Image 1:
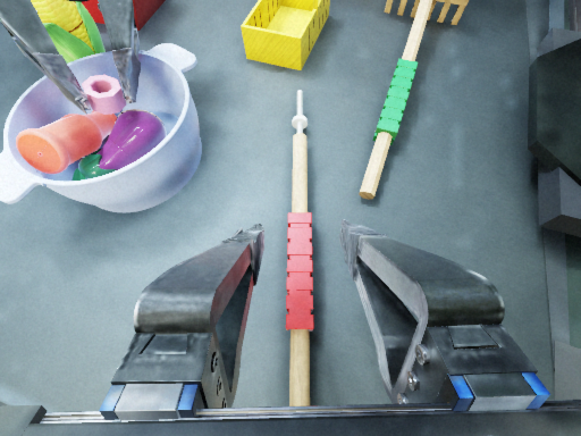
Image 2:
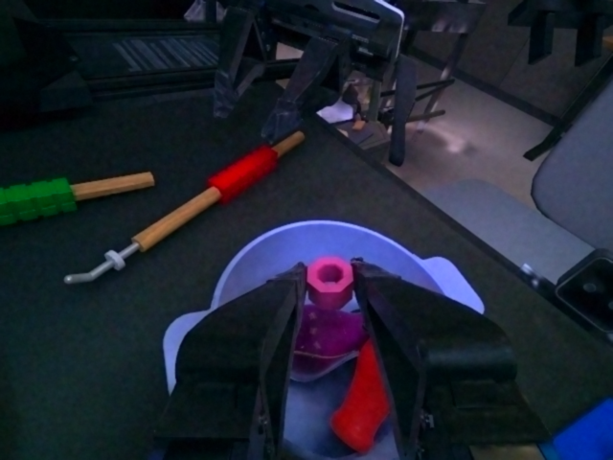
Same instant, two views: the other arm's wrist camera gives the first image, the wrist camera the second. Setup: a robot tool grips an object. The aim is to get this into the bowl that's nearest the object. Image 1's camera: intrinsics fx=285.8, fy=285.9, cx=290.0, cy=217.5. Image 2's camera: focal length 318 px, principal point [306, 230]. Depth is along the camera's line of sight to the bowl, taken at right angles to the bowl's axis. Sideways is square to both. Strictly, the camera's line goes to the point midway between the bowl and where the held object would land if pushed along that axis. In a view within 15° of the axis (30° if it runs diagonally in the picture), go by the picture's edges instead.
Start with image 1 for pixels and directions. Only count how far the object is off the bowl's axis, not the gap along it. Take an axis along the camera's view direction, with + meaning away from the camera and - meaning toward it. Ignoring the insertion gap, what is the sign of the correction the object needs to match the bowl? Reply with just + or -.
+
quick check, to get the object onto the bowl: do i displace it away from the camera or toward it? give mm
away from the camera, 7 mm
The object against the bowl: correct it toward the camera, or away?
away
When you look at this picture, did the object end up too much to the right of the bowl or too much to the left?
right
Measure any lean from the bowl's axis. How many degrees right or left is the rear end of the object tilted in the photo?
13° right.
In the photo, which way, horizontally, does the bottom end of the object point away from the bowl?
Left
